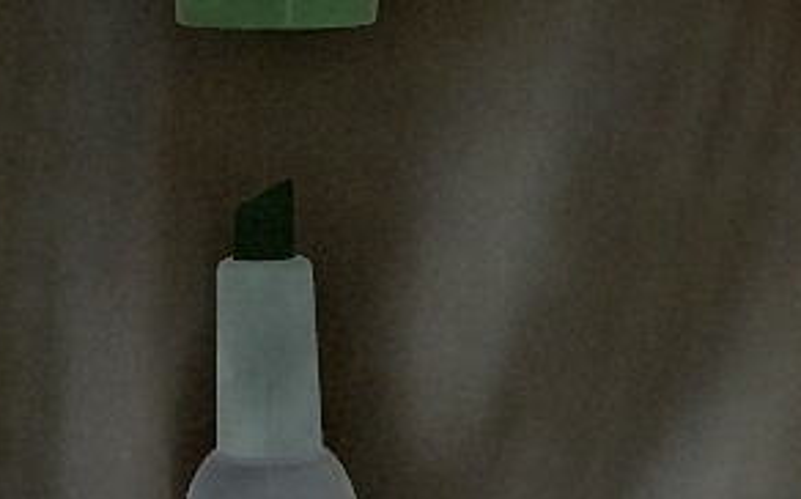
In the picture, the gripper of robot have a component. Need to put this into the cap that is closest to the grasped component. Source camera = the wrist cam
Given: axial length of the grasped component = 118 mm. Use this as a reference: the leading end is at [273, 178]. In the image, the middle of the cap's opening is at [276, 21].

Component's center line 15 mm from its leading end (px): [277, 357]
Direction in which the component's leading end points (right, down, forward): [-0.03, -0.96, -0.28]
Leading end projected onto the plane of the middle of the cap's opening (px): [273, 19]
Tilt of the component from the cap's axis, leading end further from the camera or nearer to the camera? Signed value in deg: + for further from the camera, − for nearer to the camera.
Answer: 6
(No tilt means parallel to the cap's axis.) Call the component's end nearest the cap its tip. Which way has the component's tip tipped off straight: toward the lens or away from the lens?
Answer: Away from the lens, by 6°.
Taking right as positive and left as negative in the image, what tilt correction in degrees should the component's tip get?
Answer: 2°
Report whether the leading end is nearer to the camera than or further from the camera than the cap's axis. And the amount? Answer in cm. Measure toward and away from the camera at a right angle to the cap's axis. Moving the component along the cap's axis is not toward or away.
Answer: Unclear from this view: probably between 0.70 cm nearer and 0.70 cm further. I'd look again from closer, or from another side.
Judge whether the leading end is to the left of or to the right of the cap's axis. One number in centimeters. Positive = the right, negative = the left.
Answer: -0.02
